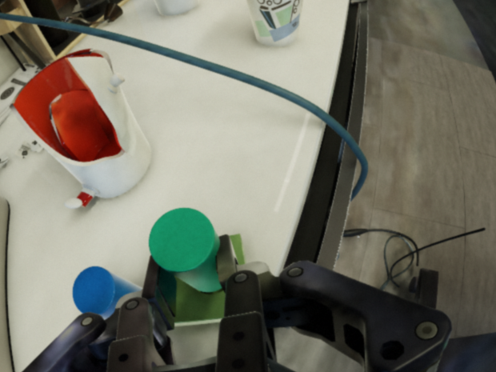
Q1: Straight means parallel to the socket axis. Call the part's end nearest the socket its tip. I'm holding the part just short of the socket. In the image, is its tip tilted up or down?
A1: Up

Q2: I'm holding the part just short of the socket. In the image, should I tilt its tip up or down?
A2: Down
